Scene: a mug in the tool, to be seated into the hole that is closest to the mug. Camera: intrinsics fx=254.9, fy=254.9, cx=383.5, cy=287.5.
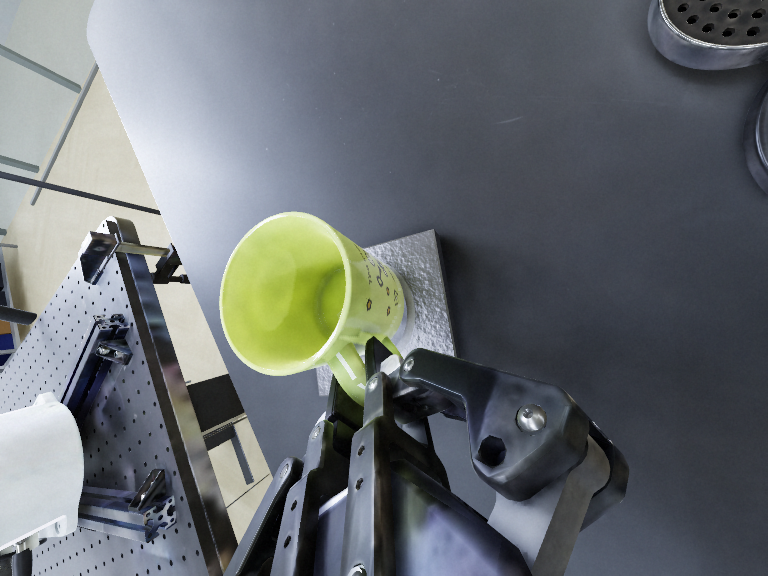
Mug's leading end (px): [358, 304]
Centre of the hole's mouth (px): [361, 312]
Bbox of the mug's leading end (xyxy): [318, 257, 404, 353]
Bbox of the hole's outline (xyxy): [322, 265, 406, 360]
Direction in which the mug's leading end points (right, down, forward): [0.35, 0.14, 0.93]
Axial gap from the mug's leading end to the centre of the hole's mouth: 8 mm
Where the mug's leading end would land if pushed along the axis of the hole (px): [362, 304]
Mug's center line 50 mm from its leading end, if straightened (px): [323, 306]
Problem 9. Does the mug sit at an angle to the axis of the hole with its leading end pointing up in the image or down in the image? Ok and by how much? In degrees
Down, 6 deg
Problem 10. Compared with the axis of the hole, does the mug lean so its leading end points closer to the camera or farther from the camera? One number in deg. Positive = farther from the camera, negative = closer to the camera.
3
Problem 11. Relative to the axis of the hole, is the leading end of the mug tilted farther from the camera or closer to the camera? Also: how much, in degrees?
Farther, 3 deg
